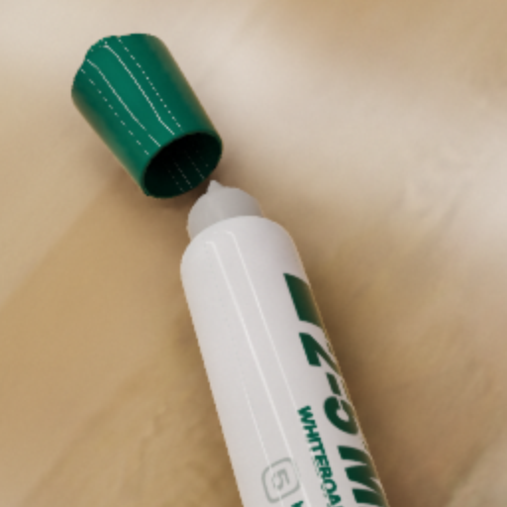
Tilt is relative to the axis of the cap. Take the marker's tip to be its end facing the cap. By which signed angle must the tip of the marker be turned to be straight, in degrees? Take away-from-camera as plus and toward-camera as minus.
-12°

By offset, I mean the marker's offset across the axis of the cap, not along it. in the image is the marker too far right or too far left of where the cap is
too far right

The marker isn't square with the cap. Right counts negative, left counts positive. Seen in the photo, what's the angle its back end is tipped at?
13°

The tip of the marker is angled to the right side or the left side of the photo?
It is angled to the right side.

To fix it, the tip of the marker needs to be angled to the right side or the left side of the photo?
It needs to be angled to the left side.

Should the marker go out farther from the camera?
No

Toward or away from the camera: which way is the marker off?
Away from the camera
